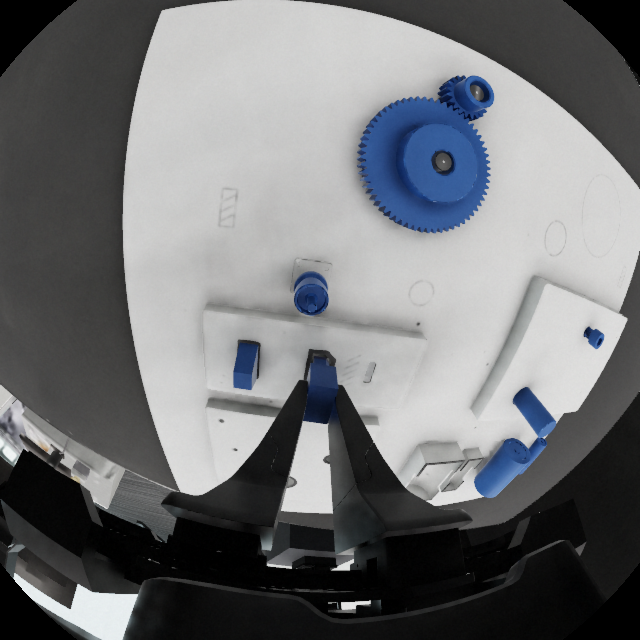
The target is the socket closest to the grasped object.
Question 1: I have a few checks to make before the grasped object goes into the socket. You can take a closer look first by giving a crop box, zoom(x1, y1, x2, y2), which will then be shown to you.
zoom(280, 300, 380, 400)
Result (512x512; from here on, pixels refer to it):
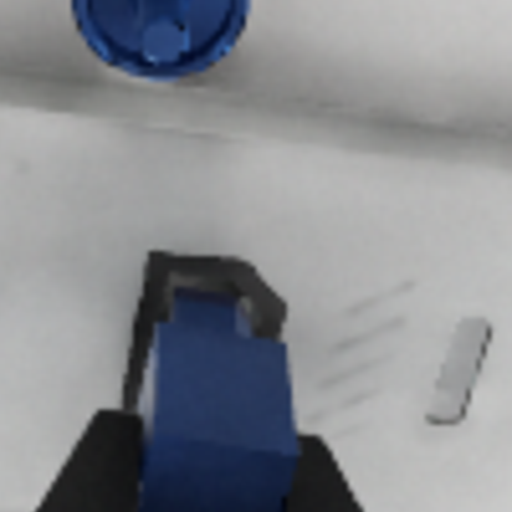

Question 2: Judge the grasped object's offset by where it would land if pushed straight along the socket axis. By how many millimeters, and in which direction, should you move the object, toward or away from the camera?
2 mm away from the camera

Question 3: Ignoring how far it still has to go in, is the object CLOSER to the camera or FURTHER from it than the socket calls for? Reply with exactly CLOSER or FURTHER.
CLOSER
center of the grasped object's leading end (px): [197, 362]
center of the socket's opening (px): [202, 353]
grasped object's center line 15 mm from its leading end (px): [199, 455]
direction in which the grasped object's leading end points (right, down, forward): [-0.01, -0.40, 0.92]
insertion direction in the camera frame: [-0.04, -0.45, 0.89]

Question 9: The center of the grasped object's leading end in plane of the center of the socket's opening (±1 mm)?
no
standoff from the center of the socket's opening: 4 mm
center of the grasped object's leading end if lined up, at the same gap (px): [204, 374]
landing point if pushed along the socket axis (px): [196, 341]
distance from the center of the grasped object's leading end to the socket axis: 2 mm
